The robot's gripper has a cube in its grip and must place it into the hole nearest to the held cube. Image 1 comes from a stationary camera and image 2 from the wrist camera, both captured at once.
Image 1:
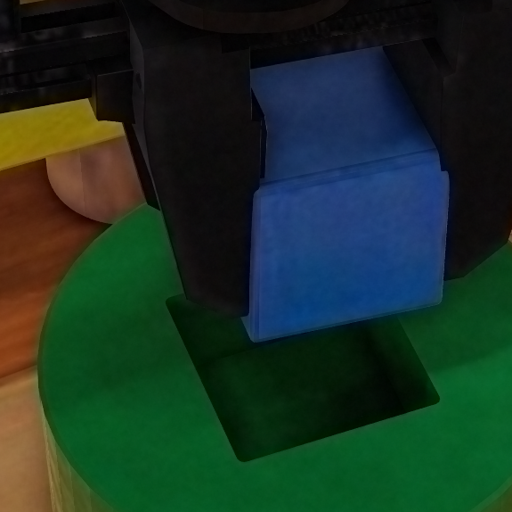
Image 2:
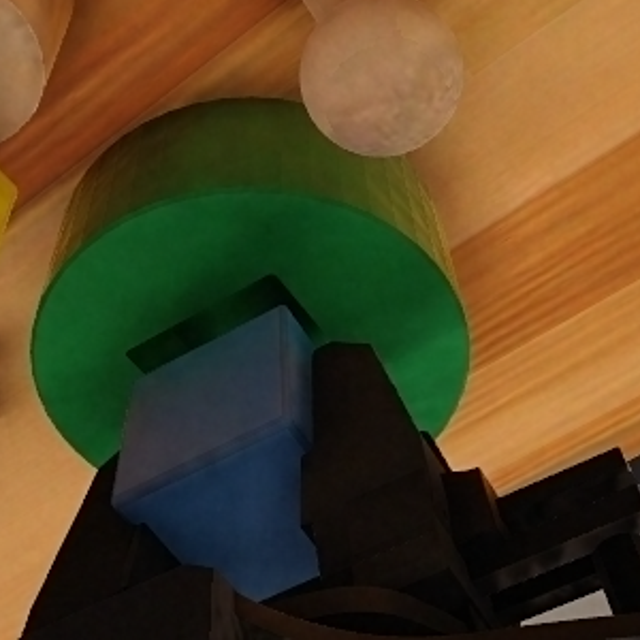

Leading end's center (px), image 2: [256, 406]
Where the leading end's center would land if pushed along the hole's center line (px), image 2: [256, 349]
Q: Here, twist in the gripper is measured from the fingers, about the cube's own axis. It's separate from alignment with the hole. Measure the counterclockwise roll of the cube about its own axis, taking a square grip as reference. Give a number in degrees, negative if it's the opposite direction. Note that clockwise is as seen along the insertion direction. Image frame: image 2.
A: 1
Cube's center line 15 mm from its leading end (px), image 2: [256, 468]
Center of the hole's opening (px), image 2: [252, 374]
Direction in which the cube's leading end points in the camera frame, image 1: [-0.02, 0.76, 0.65]
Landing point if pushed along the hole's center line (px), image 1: [315, 321]
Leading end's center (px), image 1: [314, 257]
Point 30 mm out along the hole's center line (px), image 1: [298, 210]
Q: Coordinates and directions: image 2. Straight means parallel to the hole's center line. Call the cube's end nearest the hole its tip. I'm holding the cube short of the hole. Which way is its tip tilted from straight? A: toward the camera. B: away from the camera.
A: B
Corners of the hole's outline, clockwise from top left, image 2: [123, 353], [273, 272], [375, 394], [234, 462]
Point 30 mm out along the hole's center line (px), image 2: [250, 506]
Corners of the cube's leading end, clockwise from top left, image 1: [190, 209], [373, 173], [443, 307], [251, 347]
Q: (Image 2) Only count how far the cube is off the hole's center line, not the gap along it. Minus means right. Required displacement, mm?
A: 0.8 mm
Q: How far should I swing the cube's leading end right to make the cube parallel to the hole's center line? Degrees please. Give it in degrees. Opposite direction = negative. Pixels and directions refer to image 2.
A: 0
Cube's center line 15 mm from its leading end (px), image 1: [317, 178]
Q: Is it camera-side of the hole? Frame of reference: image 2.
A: Yes.
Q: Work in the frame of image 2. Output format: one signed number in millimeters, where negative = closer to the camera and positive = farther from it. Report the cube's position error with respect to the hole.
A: -5.9
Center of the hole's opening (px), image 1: [300, 349]
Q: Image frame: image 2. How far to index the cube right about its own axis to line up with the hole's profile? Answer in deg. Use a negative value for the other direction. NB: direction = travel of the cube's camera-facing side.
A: -3
